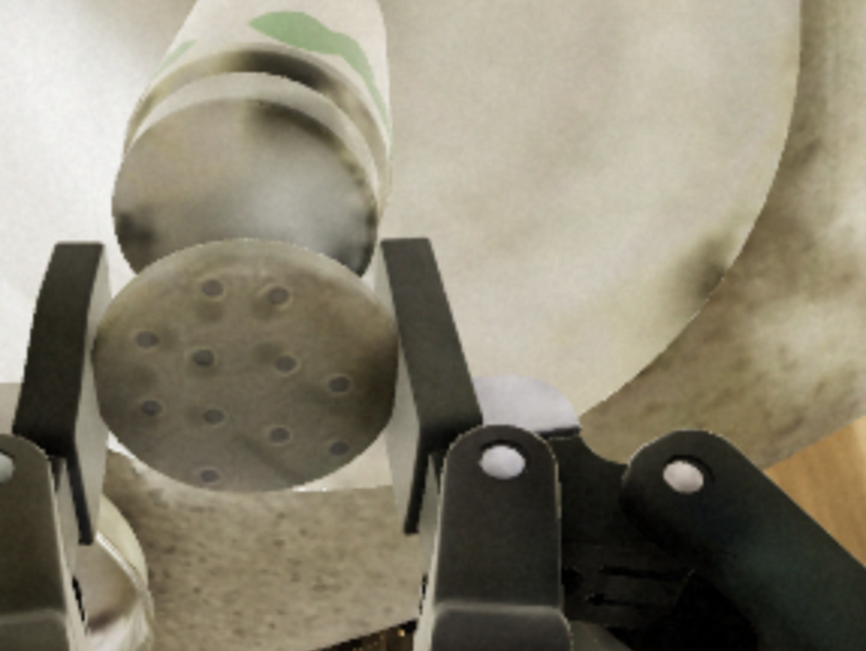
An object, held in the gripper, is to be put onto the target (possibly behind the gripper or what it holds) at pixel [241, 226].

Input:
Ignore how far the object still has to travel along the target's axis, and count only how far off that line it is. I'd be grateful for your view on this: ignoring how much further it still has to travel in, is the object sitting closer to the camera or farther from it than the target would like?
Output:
farther
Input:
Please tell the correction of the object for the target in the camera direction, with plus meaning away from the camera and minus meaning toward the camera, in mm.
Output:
-4 mm
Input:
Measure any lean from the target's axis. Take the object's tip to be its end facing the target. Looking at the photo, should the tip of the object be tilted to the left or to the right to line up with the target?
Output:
To the right.
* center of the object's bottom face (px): (246, 365)
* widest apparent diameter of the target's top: 270 px
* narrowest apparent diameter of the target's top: 232 px
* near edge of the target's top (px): (267, 103)
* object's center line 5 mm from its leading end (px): (246, 390)
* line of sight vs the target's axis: 30°
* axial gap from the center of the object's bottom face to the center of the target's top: 28 mm
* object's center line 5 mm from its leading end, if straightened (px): (241, 389)
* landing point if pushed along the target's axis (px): (267, 254)
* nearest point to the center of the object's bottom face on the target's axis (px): (215, 334)
